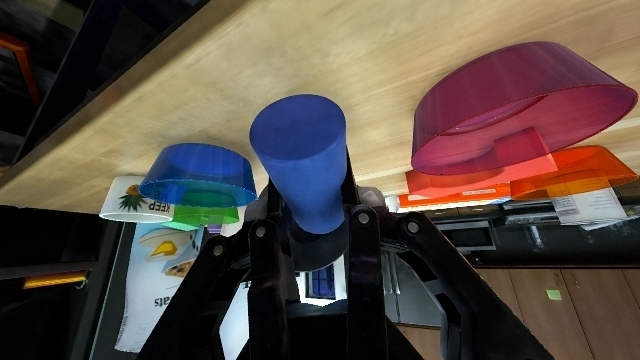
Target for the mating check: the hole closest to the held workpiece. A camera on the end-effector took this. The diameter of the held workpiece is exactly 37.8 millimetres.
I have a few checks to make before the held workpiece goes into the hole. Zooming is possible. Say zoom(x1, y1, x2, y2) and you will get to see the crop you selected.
zoom(190, 60, 410, 280)
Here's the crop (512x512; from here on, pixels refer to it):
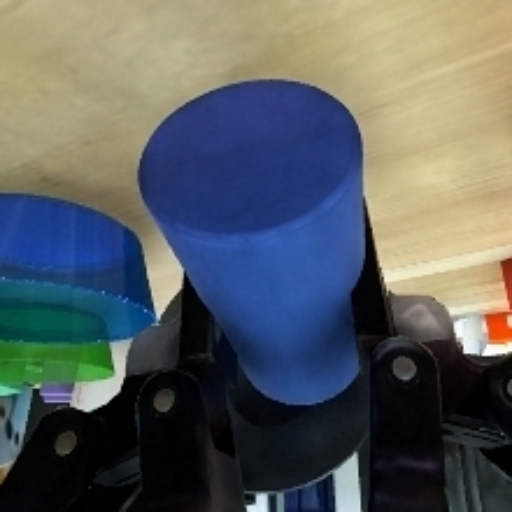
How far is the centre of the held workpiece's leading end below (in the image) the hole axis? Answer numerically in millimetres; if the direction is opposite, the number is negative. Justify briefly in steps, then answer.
Leading end at (302, 344), hole at (265, 361)
Gap along the axis ≈ 7.8 mm
Pushed straight in, it lands at (304, 349)
Its miss has a component of 12.0 px toward the top of the picture
Scale that way ≈ 3.18 px/mm
Offset = 12.0 / 3.18 = 3.8 mm
Answer: -3.8
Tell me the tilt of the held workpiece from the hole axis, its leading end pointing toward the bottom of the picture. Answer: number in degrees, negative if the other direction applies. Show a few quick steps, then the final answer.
Leading end at (302, 344)
50 mm back along its center line: (274, 244)
If it were straight, that would be at (288, 293)
The difference has a component of 51.7 px toward the top of the picture
At about 4.57 px/mm, that's 51.7 / 4.57 = 11.3 mm
Its rear end leans asin(11.3 / 50) = 13° that way, so its leading end points toward the bottom of the picture
Answer: 13
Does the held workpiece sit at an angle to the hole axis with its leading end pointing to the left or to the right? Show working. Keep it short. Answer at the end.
Leading end at (302, 344)
50 mm back along its center line: (274, 244)
If it were straight, that would be at (288, 293)
The difference has a component of 15.3 px to the left
At about 4.86 px/mm, that's 15.3 / 4.86 = 3.1 mm
Its rear end leans asin(3.1 / 50) = 4° that way, so its leading end points to the right
Answer: Right
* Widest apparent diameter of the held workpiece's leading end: 127 px
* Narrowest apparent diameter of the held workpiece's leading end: 115 px
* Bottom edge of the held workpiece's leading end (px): (301, 406)
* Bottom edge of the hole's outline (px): (263, 427)
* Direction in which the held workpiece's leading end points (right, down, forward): [0.12, 0.54, 0.84]
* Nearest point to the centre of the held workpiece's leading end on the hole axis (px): (261, 357)
